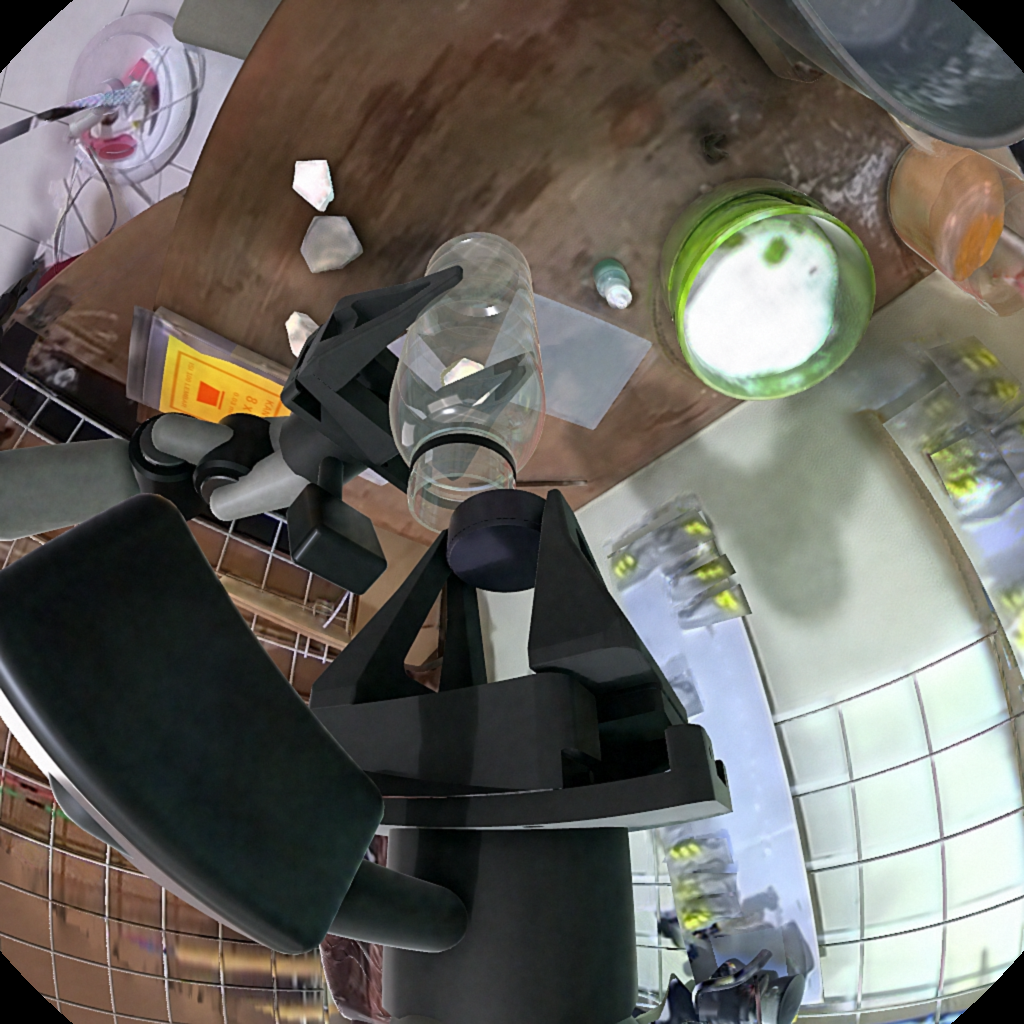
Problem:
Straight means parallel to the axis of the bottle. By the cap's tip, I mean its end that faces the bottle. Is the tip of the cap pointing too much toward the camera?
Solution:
No
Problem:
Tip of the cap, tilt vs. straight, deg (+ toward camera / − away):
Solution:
-7°
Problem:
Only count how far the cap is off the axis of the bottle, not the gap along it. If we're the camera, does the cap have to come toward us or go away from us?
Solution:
toward us
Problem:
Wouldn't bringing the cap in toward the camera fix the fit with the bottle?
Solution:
Yes
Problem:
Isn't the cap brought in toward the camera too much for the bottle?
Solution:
No
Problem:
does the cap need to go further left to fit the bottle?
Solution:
yes
